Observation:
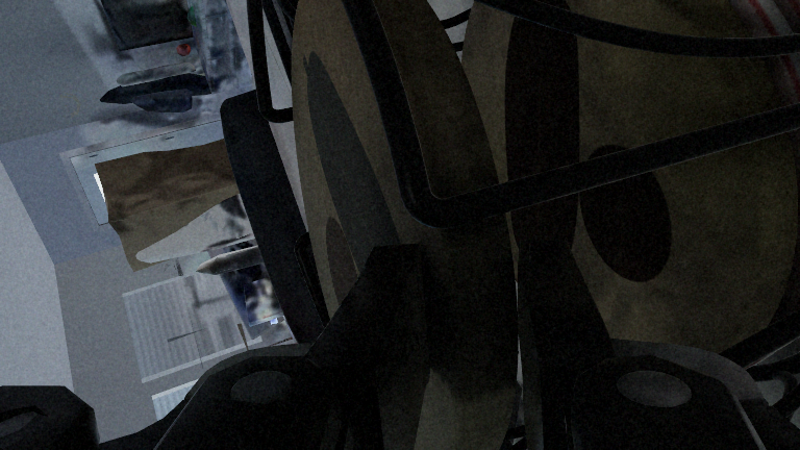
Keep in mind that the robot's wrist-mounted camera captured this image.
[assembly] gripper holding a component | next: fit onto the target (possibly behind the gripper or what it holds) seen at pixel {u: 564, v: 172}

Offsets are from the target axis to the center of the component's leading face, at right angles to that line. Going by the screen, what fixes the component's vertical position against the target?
Bring it lower
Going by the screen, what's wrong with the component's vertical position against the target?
It's high
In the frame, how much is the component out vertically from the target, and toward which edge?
0.9 mm, toward the top edge
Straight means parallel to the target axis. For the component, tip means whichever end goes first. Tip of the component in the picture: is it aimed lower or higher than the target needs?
lower
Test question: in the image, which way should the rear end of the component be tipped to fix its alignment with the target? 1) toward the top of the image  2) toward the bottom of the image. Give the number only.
2
